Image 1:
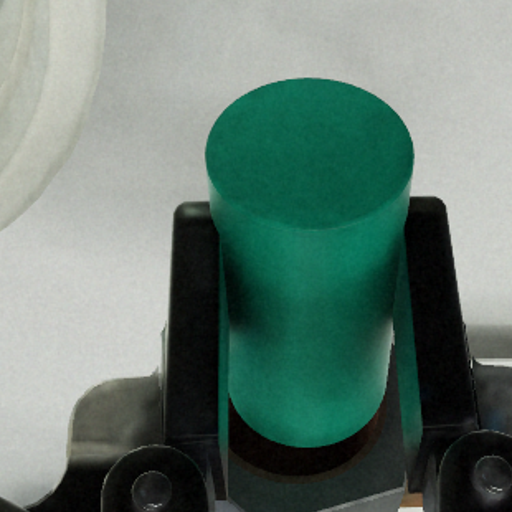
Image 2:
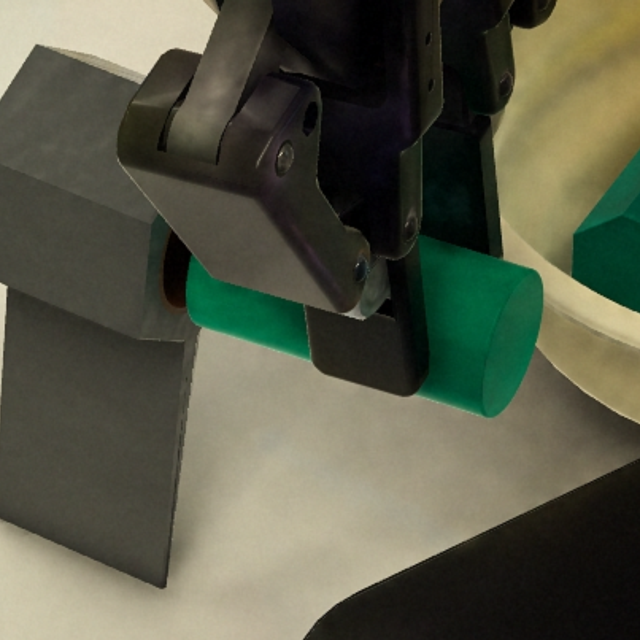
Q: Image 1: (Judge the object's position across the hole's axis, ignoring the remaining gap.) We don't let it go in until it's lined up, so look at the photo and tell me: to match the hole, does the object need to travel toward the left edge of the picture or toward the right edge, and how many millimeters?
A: Toward the left edge, 1.6 mm
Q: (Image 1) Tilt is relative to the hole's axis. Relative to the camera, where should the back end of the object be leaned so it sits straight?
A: Away from the camera
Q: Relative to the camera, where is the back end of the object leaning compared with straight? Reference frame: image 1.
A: Toward the camera
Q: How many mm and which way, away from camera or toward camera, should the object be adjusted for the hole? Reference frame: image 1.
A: 2.3 mm toward the camera.
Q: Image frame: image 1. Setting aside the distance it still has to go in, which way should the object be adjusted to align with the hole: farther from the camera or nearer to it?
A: Nearer
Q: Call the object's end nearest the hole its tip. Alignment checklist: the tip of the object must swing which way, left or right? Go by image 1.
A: left
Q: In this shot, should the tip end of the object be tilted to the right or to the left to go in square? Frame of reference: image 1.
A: It should be tilted to the left.
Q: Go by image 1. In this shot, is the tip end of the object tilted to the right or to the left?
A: It's tilted to the right.
